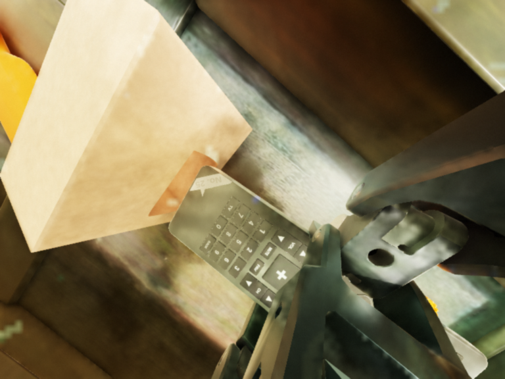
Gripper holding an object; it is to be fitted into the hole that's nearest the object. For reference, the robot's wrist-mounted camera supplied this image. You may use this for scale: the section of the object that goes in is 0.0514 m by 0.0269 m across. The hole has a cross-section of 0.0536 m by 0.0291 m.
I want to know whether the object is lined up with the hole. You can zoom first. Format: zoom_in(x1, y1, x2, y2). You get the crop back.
zoom_in(70, 129, 320, 379)
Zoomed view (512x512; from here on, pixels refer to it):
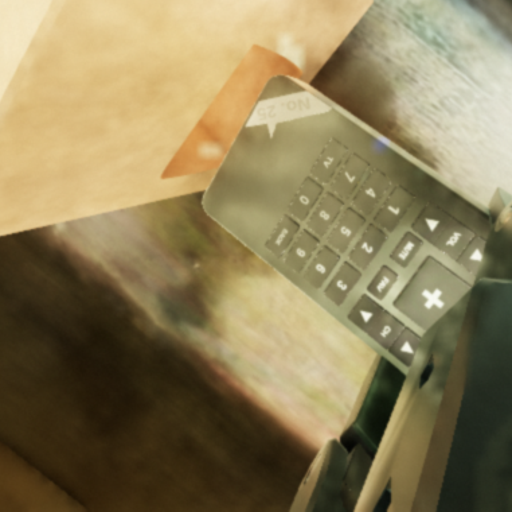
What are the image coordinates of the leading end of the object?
(257, 136)
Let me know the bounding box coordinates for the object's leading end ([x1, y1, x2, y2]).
[200, 73, 302, 198]
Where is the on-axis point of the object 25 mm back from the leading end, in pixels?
(314, 178)
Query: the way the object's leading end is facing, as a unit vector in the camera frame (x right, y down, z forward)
[-0.82, -0.55, 0.16]
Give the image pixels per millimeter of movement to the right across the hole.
3.1
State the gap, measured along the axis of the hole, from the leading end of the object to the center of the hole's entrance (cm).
0.70
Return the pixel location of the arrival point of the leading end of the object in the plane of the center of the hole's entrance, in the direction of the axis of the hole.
(245, 122)
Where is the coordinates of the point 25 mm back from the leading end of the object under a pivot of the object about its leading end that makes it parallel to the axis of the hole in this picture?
(302, 189)
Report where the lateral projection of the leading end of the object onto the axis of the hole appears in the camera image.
(251, 132)
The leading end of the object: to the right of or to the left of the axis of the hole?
right
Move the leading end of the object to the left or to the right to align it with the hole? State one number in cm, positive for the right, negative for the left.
-0.07
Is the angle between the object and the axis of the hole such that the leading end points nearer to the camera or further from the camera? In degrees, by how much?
1° nearer
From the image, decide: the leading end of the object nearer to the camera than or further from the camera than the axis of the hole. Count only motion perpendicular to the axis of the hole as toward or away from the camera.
further
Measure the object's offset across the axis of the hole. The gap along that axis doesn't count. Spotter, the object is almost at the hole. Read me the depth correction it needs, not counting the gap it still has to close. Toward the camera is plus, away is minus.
+5.1 mm
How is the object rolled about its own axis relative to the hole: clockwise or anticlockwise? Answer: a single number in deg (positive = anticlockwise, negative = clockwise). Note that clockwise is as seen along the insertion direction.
-1
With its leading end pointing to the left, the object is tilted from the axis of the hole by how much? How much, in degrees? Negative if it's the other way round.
11
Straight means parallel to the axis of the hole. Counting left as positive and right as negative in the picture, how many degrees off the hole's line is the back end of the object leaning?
-11°
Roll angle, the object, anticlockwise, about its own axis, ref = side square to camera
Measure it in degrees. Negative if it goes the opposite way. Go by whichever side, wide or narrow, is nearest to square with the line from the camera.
24
